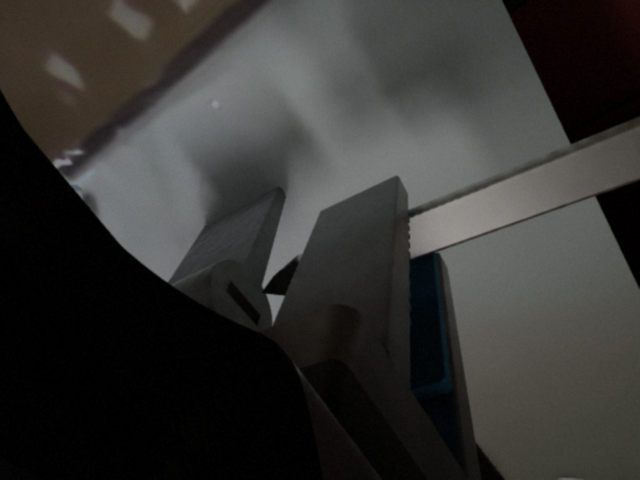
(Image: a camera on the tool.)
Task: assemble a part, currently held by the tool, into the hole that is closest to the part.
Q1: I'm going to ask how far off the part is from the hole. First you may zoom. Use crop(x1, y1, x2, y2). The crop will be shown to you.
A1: crop(200, 240, 300, 340)
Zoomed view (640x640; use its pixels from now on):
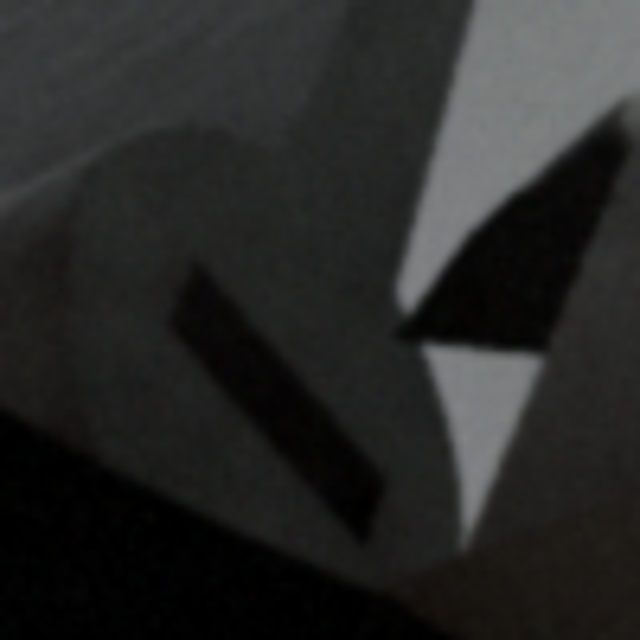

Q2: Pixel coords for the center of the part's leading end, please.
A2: (391, 340)

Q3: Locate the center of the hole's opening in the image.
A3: (280, 405)

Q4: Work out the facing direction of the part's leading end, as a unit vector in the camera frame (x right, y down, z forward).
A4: [-0.83, 0.35, 0.43]

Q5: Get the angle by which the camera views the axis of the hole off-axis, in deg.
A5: 57.5°

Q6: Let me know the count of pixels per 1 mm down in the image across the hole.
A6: 21.9

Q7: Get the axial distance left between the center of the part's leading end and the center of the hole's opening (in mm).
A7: 4.6 mm

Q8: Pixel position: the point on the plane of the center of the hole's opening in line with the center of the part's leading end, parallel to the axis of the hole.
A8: (313, 375)

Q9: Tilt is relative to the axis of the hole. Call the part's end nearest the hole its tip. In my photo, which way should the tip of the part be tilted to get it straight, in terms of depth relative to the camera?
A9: Toward the camera

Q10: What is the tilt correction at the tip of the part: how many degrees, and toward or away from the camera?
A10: 4.4° toward the camera

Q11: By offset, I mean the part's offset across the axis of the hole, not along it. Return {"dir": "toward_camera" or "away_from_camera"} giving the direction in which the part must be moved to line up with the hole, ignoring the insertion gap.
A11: {"dir": "toward_camera"}

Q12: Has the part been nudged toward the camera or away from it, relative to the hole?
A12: Away from it

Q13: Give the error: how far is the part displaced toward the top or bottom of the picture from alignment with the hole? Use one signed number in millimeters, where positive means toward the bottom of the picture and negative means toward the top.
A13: -0.7 mm

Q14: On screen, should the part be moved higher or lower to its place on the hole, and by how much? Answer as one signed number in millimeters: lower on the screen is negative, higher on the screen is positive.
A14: -0.7 mm

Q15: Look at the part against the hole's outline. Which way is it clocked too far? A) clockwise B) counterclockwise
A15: A

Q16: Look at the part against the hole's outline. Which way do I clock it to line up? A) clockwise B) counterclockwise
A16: B
